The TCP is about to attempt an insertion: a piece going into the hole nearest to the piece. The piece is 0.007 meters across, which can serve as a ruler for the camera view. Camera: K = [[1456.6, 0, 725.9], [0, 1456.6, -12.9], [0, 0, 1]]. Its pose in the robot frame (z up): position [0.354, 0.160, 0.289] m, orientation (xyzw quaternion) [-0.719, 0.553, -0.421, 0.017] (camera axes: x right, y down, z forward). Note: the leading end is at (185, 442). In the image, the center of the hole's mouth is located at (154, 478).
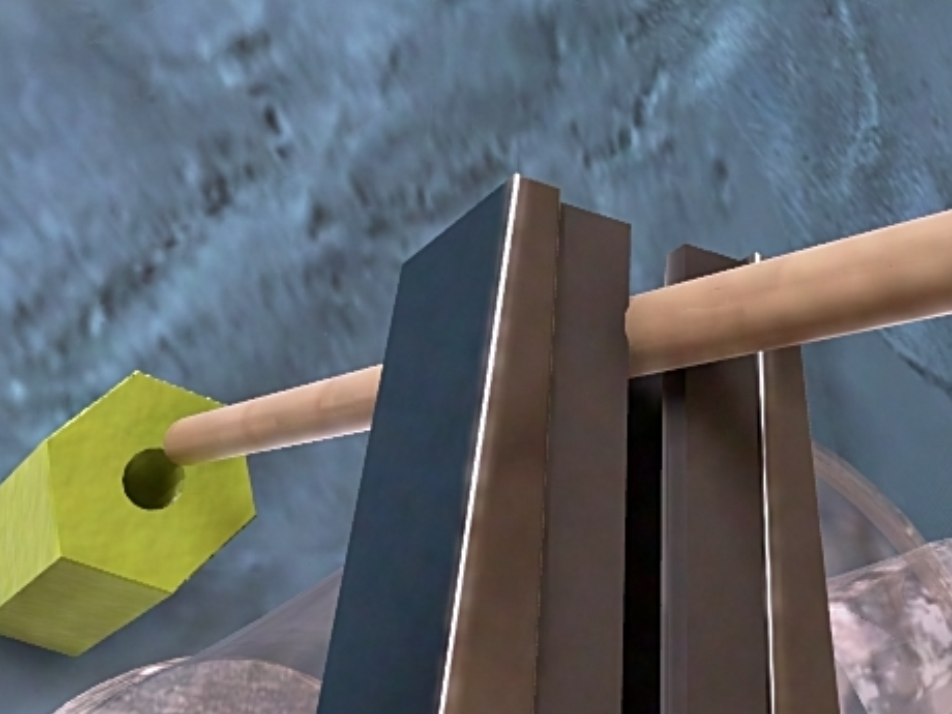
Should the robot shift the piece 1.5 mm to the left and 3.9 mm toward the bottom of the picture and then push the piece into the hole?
No. Swing the piece's tail end 12° toward the top of the picture, pivoting on its leading end. Then make that move, and push it straight in.
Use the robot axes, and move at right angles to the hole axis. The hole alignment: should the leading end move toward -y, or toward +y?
+y
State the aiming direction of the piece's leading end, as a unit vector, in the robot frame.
[0.21, 0.03, -0.98]
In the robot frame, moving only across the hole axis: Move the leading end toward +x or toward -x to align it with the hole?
-x
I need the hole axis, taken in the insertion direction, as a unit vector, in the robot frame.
[0.00, 0.00, -1.00]
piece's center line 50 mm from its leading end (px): (310, 412)
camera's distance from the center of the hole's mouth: 24.9 cm
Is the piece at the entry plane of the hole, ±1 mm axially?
no
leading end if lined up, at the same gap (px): (169, 466)
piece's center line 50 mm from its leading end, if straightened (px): (320, 329)
